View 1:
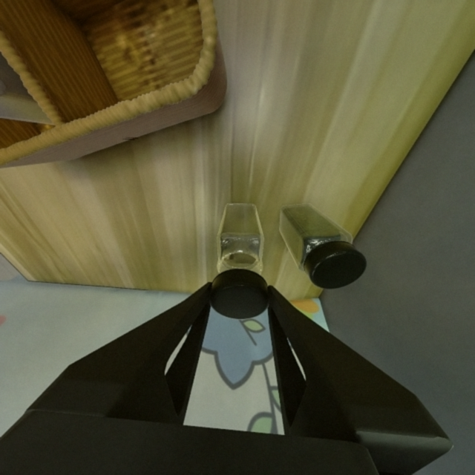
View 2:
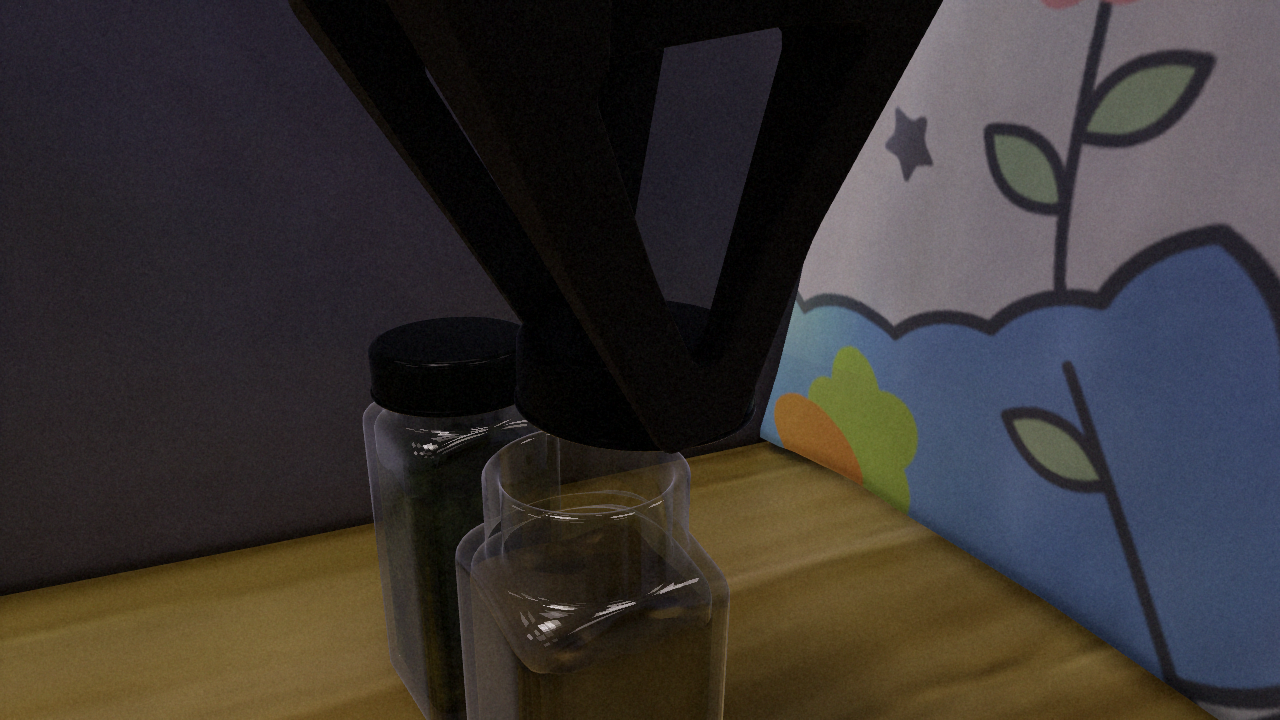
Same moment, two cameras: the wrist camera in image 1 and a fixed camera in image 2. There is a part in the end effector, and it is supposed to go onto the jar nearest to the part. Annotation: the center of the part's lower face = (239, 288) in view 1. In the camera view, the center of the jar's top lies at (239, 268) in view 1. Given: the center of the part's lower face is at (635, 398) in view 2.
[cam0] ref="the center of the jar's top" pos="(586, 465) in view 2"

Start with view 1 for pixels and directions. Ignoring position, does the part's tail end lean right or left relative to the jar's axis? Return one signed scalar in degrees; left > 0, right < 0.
1
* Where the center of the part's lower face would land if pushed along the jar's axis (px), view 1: (239, 277)
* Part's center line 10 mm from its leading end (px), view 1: (239, 300)
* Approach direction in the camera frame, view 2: [-0.01, 0.94, 0.33]
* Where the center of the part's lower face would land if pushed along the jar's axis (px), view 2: (634, 454)

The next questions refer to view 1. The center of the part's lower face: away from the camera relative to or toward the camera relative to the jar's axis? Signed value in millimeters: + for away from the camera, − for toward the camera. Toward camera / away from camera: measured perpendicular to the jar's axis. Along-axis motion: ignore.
9.9
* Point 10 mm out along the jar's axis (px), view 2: (586, 414)
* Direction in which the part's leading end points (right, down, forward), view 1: [0.04, -0.54, 0.84]
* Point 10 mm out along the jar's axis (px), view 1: (239, 278)

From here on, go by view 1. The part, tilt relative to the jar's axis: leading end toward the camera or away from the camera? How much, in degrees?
Toward, 1°
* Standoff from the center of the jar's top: 11.2 mm
